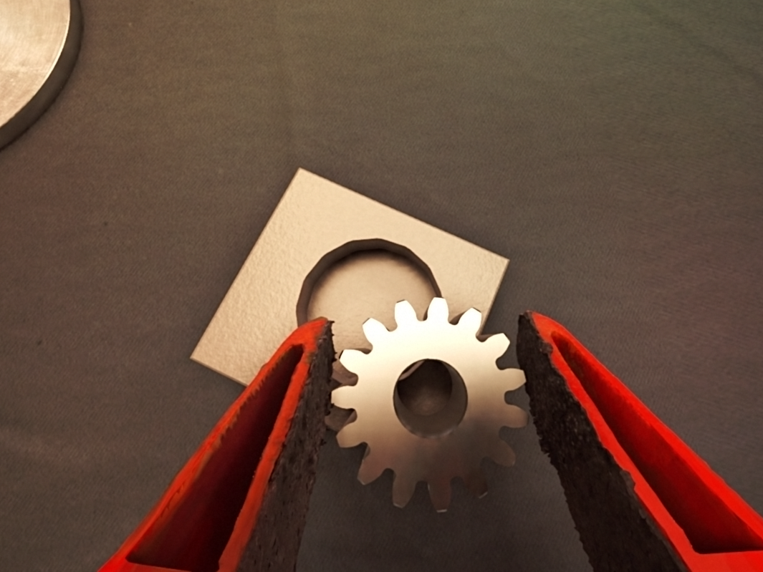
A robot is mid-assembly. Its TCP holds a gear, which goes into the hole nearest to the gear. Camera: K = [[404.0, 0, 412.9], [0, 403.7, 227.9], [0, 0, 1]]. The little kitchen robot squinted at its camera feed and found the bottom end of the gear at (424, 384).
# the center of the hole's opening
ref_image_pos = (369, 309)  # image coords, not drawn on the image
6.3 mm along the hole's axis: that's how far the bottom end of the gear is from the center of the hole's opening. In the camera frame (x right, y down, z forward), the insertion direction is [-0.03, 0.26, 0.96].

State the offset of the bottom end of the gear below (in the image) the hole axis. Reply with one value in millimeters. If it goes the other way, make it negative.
20.6

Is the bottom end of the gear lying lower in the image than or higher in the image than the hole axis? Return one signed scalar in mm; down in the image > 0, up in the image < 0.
20.6
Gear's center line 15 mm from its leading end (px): (427, 391)
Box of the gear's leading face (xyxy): [347, 305, 501, 471]
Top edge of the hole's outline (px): (371, 237)
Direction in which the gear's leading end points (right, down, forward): [-0.02, 0.27, 0.96]
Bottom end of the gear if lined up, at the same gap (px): (368, 307)
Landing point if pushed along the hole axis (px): (423, 382)
